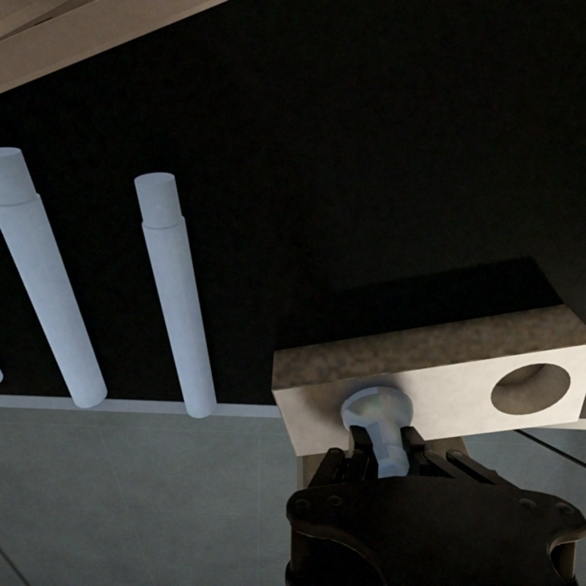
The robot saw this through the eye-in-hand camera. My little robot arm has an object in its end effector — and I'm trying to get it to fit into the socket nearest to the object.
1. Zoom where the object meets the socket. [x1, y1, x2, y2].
[290, 340, 450, 500]
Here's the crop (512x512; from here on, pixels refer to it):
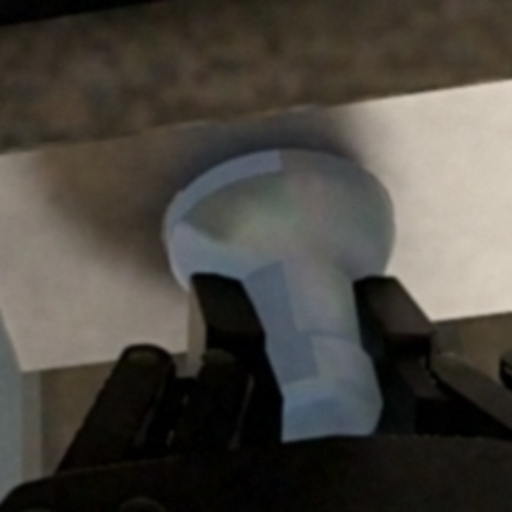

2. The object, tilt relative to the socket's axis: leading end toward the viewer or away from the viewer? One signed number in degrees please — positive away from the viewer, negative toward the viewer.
0

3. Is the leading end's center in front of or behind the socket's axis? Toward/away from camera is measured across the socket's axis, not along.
In front

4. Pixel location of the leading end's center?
(277, 226)

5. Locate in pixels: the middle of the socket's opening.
(277, 228)

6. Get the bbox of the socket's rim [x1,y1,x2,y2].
[161, 149, 394, 300]

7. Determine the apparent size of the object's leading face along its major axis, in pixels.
224 px

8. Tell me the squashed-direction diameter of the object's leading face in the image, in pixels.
145 px

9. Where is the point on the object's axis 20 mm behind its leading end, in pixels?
(301, 337)

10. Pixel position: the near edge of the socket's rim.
(260, 151)

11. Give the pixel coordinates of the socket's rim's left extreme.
(163, 246)

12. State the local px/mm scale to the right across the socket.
6.3

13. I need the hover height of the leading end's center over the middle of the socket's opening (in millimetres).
2.7 mm

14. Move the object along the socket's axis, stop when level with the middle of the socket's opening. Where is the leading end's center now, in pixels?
(274, 213)

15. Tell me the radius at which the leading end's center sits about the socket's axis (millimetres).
3.8 mm
